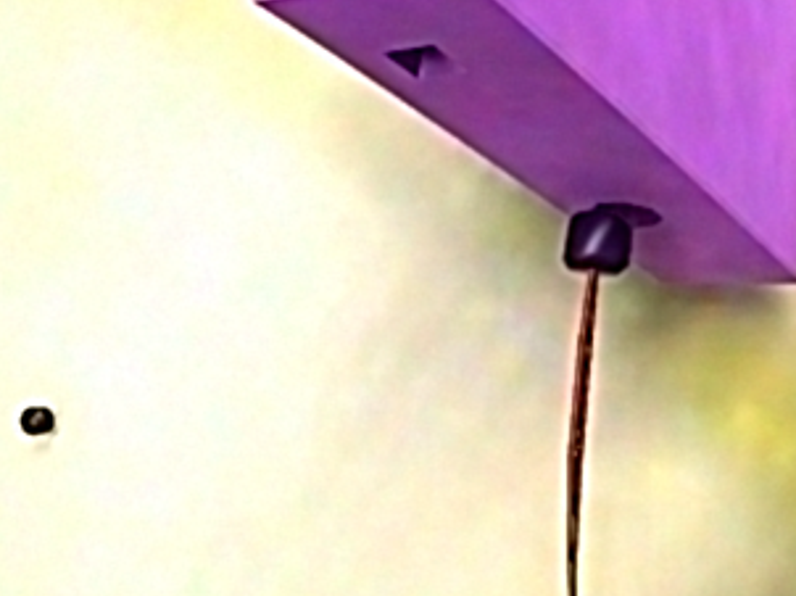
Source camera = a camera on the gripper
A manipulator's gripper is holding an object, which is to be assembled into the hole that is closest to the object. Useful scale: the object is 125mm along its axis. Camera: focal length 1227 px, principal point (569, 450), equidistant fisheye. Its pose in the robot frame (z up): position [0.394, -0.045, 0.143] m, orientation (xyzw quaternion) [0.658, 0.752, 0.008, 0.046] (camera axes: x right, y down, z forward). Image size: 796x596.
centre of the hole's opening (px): (628, 216)
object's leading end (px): (598, 217)
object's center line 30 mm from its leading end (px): (572, 543)
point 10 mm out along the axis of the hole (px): (614, 316)
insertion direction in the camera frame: [0.14, -0.98, 0.12]
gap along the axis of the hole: 1.7 mm
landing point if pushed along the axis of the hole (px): (601, 200)
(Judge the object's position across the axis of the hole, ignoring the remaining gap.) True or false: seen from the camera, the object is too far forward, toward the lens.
True
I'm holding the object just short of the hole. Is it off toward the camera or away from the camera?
It's off toward the camera.
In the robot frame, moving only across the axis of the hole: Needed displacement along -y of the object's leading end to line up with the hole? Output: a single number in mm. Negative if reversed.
-2.6
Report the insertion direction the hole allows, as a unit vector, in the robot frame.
[-0.98, 0.00, -0.20]
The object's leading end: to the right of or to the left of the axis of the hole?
left
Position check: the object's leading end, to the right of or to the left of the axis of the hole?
left
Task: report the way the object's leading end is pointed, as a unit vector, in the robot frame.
[-0.98, -0.06, -0.21]
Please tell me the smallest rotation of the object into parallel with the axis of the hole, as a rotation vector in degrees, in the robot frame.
[1, 0, -3]
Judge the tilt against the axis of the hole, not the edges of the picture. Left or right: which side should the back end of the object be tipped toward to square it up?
Left
